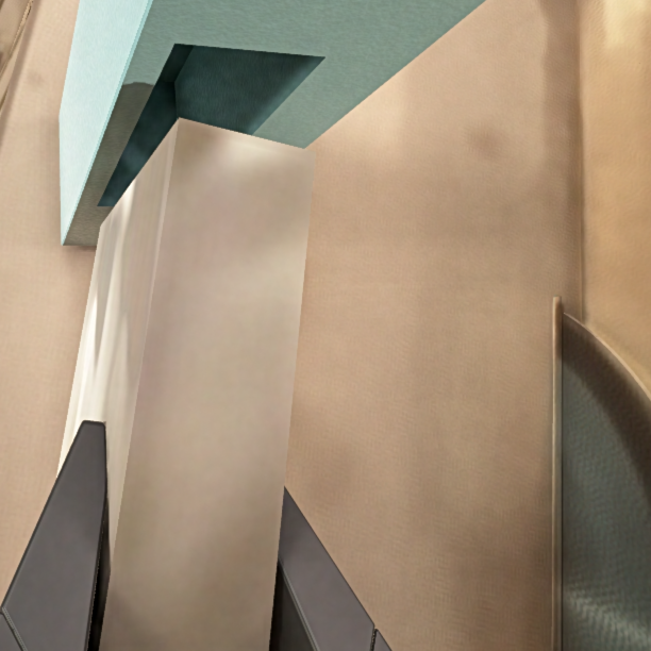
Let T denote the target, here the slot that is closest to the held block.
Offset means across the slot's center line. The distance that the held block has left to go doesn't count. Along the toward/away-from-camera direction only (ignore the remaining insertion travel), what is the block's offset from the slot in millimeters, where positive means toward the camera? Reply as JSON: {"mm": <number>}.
{"mm": -7.2}
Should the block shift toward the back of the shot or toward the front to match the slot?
Toward the front
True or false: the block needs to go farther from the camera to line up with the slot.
False
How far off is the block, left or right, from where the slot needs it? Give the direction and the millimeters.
0.8 mm left
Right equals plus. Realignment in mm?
0.8 mm
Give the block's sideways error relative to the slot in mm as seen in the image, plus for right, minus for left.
-0.8 mm
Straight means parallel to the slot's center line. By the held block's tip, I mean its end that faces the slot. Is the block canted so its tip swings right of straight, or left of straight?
Right
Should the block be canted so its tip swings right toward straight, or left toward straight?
Left
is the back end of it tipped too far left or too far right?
left
